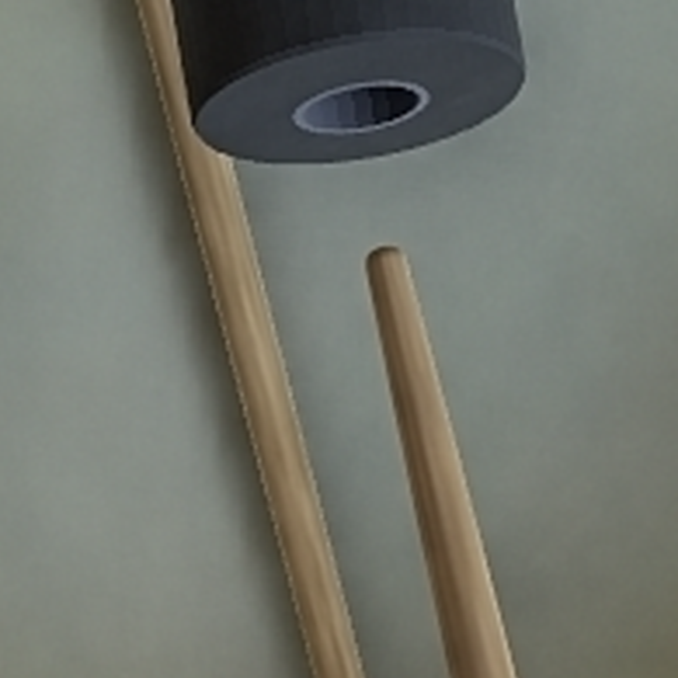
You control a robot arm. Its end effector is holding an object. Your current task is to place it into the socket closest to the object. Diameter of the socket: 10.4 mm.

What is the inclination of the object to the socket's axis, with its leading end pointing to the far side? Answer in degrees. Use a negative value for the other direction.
3
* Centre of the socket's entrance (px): (361, 108)
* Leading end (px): (382, 248)
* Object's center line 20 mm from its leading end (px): (433, 468)
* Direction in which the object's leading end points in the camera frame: [-0.23, -0.97, 0.09]
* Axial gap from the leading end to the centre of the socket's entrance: 12.5 mm
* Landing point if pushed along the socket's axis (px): (357, 109)
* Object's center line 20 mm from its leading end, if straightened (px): (421, 471)
